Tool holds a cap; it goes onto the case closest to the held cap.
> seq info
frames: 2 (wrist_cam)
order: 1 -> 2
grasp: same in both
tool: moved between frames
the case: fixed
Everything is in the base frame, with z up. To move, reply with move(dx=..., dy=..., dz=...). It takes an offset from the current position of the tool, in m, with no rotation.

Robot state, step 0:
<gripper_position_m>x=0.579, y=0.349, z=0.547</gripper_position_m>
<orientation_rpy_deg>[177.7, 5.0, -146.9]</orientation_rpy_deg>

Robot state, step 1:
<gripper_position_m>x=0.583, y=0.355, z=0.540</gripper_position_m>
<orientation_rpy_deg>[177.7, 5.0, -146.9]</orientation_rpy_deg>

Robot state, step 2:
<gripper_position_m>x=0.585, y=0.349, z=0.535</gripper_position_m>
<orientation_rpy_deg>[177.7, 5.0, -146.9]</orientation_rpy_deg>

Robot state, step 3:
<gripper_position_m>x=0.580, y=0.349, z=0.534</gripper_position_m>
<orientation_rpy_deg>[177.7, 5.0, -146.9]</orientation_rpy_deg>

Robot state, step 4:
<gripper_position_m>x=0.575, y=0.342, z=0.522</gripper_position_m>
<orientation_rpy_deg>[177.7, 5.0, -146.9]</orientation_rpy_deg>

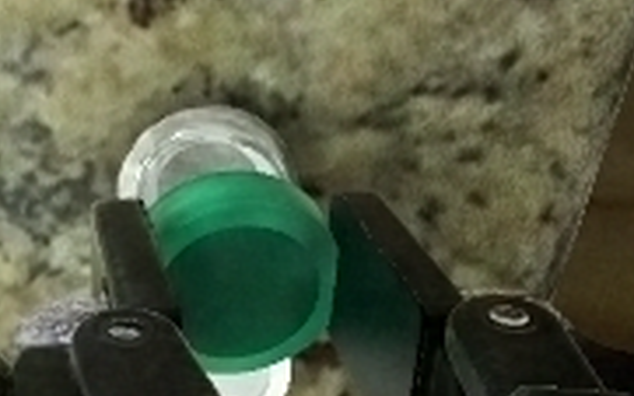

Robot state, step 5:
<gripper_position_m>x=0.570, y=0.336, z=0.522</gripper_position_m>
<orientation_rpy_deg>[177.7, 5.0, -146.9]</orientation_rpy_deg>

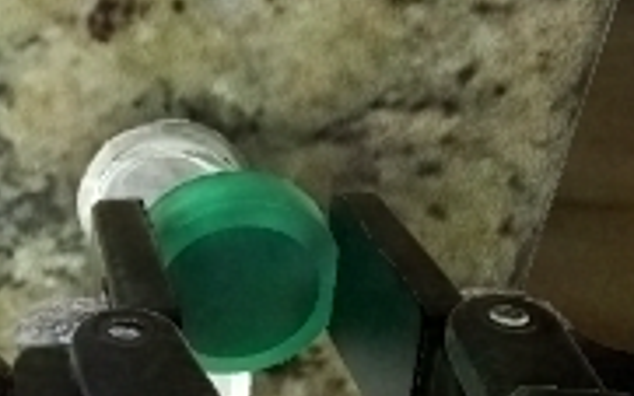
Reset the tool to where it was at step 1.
move(dx=0.013, dy=0.019, dz=0.018)
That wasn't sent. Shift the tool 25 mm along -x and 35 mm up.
move(dx=-0.025, dy=0.000, dz=0.035)
